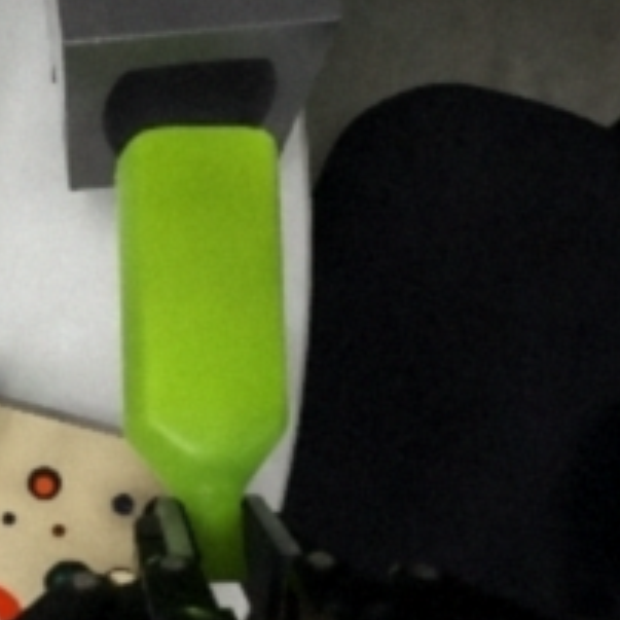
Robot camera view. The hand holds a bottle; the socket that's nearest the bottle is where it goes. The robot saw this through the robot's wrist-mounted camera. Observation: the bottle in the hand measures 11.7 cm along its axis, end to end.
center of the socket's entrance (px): (187, 112)
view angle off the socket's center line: 52 degrees
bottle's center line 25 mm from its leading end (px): (198, 250)
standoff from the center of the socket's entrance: 16 mm
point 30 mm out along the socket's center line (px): (201, 211)

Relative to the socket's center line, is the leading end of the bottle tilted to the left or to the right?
right

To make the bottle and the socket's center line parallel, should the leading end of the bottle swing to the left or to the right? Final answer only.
left
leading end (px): (195, 165)
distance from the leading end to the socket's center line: 0 mm
